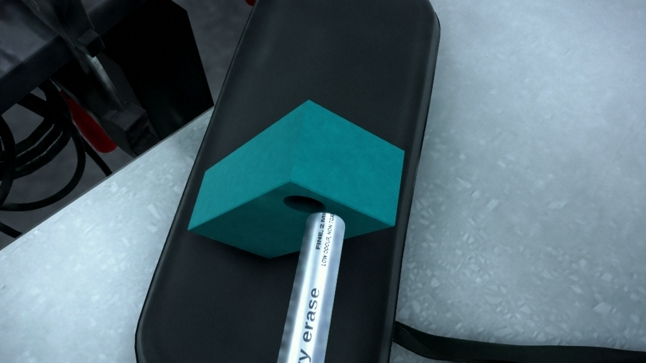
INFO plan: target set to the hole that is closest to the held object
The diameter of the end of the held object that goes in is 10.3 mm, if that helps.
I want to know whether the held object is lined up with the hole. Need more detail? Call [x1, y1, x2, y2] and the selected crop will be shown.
[220, 120, 430, 330]
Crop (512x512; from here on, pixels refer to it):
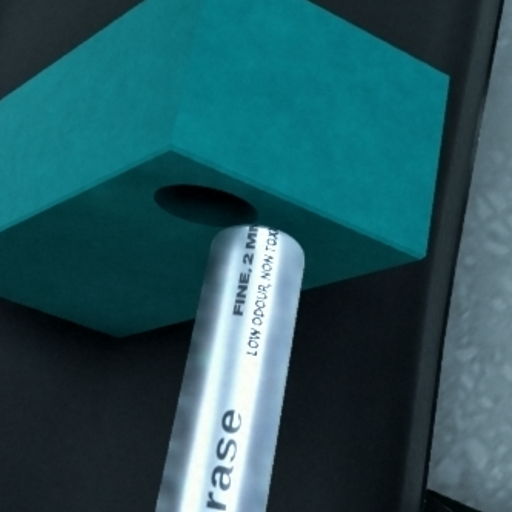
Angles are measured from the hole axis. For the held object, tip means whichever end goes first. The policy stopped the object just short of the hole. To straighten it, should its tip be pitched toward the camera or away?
Its tip should be pitched toward the camera.
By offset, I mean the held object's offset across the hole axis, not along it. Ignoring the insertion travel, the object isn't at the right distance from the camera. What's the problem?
It's too close to the camera.
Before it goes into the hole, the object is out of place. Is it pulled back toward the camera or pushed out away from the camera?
Pulled back
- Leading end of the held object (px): (259, 246)
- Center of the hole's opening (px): (205, 206)
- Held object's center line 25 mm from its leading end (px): (219, 463)
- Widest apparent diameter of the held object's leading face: 95 px
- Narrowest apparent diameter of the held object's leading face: 48 px
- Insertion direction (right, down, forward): [0.18, -0.90, 0.40]
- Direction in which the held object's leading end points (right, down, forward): [0.16, -0.80, 0.57]
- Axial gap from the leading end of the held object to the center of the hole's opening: 5.7 mm
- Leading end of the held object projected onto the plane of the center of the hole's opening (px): (268, 198)
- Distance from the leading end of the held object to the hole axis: 9.2 mm
